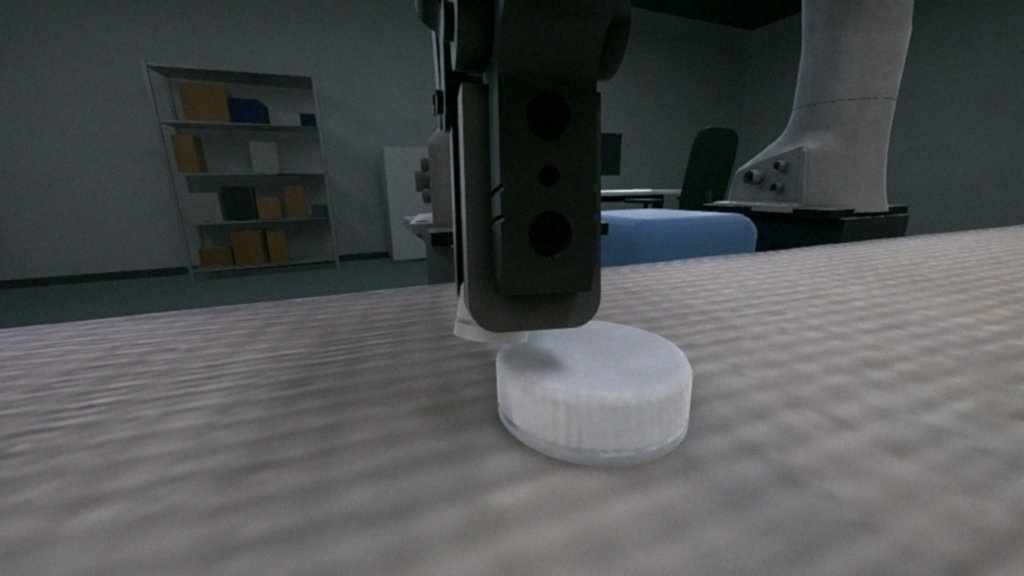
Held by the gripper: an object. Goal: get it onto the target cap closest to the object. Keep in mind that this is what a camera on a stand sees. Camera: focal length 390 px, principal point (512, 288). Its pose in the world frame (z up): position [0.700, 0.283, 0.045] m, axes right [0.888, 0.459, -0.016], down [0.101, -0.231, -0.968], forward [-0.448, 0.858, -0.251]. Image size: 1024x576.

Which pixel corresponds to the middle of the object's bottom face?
(490, 336)
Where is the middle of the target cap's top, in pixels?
(590, 348)
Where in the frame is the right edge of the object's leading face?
(527, 340)
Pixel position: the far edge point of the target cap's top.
(581, 318)
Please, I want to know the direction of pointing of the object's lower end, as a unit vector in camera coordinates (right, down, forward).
[-0.11, 0.99, 0.04]
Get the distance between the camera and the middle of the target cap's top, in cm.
8.2 cm
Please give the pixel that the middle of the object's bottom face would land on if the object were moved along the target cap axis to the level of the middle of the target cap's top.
(491, 359)
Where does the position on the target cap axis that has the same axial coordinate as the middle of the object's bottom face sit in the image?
(591, 326)
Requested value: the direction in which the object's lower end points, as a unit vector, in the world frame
[-0.01, -0.25, -0.97]
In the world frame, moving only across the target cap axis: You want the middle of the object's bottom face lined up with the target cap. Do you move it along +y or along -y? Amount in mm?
13 mm +y
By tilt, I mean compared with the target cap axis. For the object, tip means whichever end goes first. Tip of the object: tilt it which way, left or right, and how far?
6° to the right
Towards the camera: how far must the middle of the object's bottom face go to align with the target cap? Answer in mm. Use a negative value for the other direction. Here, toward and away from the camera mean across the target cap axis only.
-6
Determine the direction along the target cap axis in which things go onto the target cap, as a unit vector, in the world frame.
[0.00, 0.00, -1.00]
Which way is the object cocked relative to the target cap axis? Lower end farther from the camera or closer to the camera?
closer
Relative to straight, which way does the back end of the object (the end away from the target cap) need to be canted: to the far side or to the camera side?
Camera side
